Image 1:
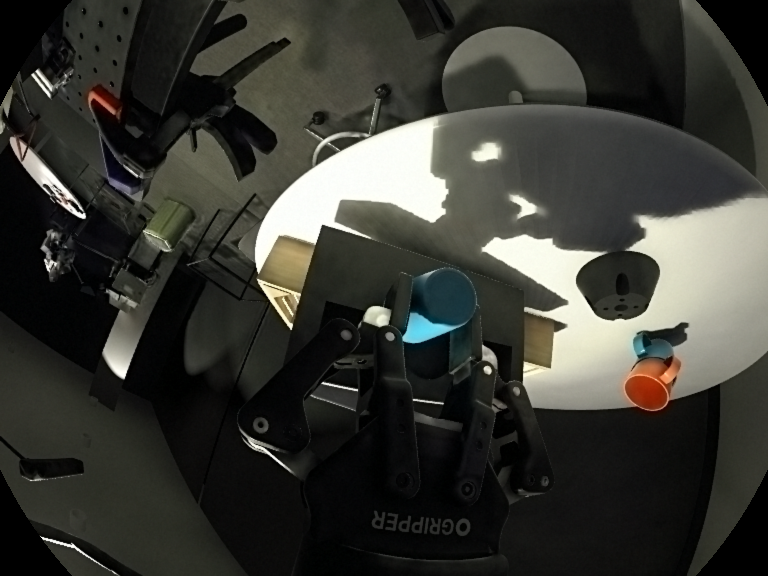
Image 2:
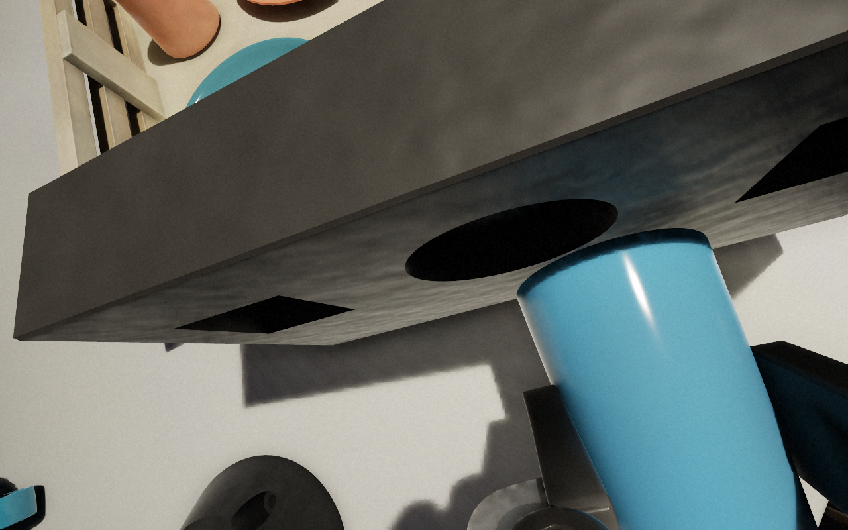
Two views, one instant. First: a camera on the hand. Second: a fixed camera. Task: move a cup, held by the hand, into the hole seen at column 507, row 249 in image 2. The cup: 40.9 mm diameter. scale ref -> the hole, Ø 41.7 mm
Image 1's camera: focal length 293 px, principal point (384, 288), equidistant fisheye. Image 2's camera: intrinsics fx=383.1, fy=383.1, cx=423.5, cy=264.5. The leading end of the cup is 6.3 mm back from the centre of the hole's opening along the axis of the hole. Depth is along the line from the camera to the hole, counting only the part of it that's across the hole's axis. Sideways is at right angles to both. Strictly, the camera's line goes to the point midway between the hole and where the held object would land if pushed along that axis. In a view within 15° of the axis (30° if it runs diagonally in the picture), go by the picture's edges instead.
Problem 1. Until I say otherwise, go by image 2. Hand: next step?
Tilt the cup's rear end 7° away from the viewer, pivoting on its leading end. Move the cup 17.4 mm to the left and 20.6 mm toward the viewer. Then push it straight in.

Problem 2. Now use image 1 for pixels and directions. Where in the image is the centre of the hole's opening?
(429, 348)

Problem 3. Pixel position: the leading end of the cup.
(412, 311)

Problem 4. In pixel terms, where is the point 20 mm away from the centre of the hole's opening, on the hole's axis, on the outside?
(444, 343)

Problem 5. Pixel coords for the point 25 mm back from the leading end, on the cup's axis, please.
(428, 306)

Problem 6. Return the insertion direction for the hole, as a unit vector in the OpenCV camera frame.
[-0.31, 0.33, 0.89]

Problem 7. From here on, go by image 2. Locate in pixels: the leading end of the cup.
(604, 272)

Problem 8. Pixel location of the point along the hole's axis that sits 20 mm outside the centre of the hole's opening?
(534, 348)

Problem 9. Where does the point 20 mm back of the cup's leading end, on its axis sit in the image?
(638, 359)

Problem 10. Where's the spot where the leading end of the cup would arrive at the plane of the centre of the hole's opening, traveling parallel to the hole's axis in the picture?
(595, 247)

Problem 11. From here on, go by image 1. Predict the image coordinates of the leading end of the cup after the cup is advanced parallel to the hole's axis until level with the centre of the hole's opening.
(409, 314)

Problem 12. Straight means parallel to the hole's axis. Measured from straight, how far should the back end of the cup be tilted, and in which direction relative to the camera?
6°, away from the camera
